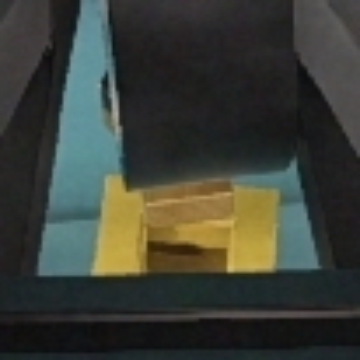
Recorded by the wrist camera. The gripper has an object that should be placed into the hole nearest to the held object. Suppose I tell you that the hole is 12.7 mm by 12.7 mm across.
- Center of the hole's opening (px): (184, 258)
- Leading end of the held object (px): (183, 193)
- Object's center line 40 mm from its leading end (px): (179, 17)
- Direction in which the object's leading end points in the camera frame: [0.02, 0.65, 0.76]
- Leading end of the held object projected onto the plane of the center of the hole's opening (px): (183, 234)

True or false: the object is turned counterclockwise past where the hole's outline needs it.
True

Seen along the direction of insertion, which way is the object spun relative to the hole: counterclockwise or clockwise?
It's spun counterclockwise.

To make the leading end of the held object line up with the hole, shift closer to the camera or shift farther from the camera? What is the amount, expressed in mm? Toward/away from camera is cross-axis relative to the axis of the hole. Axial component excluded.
Closer, 4.0 mm

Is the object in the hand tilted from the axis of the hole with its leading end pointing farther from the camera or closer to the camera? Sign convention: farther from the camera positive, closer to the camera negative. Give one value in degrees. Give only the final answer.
-1.1

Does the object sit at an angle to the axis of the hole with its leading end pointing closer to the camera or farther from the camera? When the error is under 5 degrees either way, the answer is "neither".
neither
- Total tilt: 1.8 degrees
